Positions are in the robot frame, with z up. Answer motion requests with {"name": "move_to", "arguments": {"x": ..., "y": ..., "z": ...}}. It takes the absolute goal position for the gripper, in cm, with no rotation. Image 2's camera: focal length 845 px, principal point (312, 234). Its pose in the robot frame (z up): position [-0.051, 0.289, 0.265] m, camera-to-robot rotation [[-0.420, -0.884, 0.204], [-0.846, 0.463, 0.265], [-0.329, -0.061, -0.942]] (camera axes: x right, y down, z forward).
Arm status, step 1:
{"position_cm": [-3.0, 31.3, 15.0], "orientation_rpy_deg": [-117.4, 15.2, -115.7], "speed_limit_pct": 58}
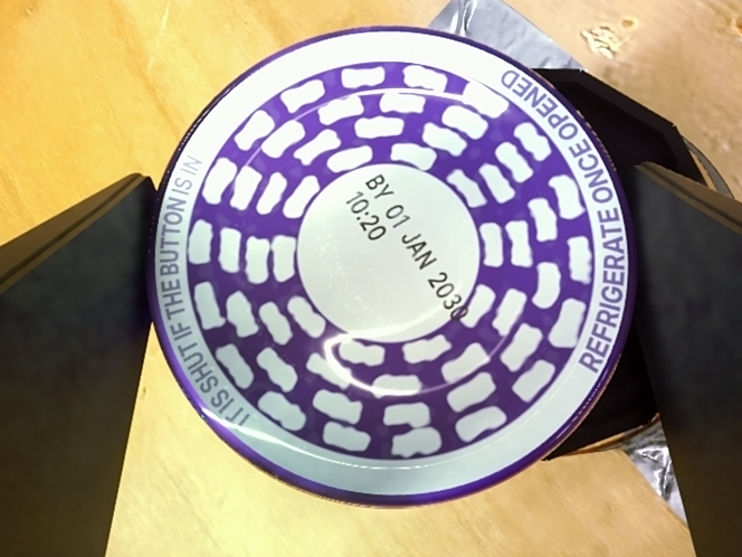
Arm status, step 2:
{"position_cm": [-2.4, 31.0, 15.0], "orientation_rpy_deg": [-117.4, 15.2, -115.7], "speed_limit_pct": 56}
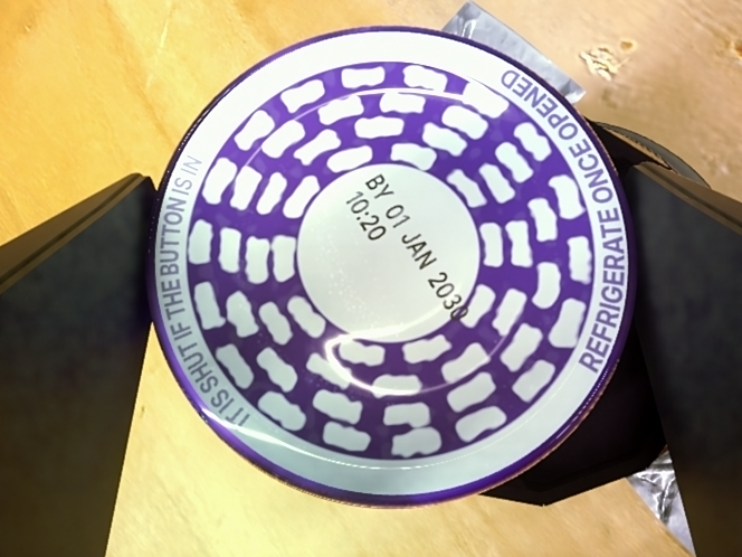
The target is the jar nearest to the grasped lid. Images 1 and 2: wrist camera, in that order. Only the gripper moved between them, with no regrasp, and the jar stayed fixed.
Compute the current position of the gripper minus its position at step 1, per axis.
[0.6, -0.3, 0.0]
